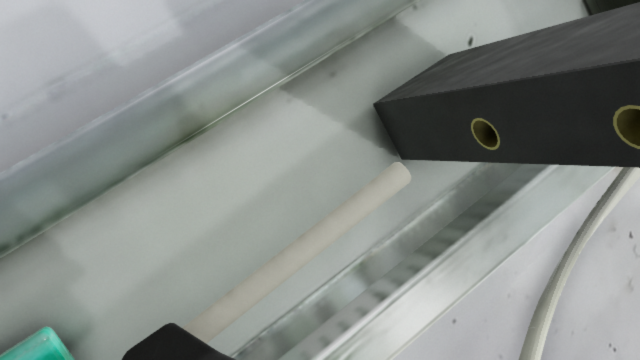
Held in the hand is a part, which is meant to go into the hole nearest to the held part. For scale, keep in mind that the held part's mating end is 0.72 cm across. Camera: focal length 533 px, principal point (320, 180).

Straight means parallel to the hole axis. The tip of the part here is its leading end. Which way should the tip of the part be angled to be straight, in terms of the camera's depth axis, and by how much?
Away from the camera, 5°

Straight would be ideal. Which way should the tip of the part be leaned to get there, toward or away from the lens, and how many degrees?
Away from the lens, 5°

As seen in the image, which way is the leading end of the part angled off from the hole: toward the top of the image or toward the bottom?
top

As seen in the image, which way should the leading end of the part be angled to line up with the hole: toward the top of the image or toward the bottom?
bottom

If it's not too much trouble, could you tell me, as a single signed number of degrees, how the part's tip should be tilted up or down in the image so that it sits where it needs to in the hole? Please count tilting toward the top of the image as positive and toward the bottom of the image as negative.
-2°

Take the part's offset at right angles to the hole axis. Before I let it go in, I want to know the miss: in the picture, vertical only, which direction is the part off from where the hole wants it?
Up

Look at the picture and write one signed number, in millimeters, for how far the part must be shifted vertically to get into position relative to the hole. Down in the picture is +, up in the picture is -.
+5.3 mm

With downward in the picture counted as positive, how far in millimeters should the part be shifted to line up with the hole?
+5.3 mm
